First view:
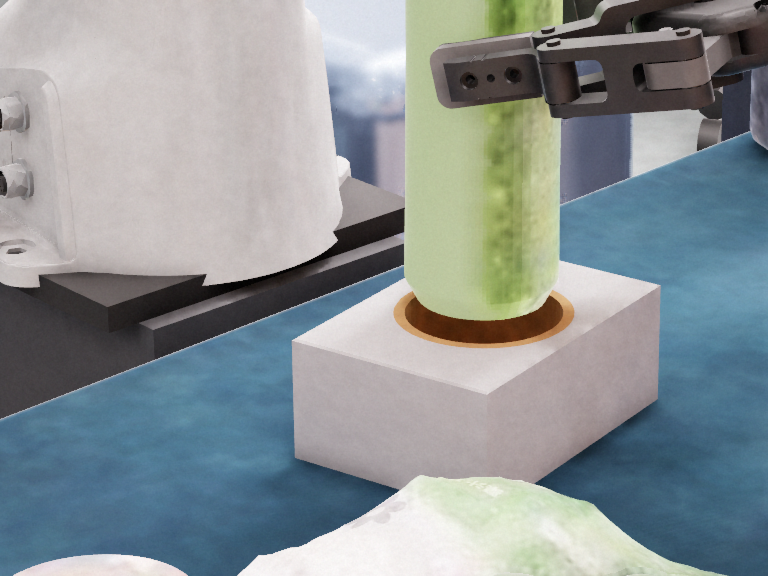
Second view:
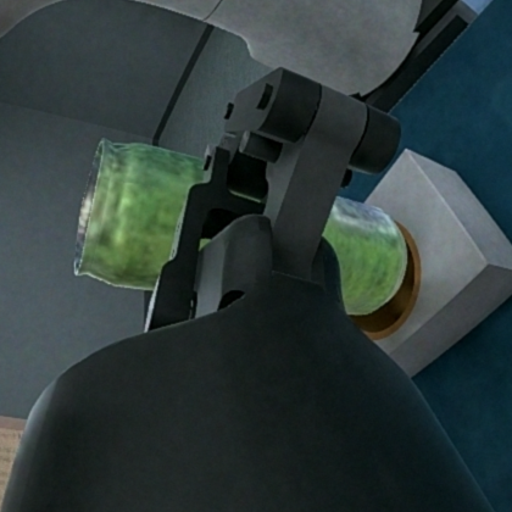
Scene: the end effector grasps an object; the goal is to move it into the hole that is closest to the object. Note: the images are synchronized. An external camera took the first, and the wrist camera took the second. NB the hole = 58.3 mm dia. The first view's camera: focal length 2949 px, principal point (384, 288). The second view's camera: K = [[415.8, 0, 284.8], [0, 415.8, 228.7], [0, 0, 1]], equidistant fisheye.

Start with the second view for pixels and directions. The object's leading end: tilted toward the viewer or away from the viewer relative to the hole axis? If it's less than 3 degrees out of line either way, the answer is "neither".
neither
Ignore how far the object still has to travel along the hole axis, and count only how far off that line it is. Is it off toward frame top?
Yes
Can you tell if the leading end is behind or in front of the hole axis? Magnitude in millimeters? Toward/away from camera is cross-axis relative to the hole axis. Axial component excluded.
0 mm
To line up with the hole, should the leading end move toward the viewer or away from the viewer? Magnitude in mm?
0 mm
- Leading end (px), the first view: (481, 296)
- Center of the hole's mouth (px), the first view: (484, 311)
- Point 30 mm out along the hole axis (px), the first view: (484, 235)
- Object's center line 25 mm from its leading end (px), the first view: (482, 233)
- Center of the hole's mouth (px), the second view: (374, 278)
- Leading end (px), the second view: (374, 262)
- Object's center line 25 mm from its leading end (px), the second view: (339, 255)
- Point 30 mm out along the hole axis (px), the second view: (331, 271)
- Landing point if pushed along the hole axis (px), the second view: (377, 263)
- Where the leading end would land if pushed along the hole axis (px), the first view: (481, 302)
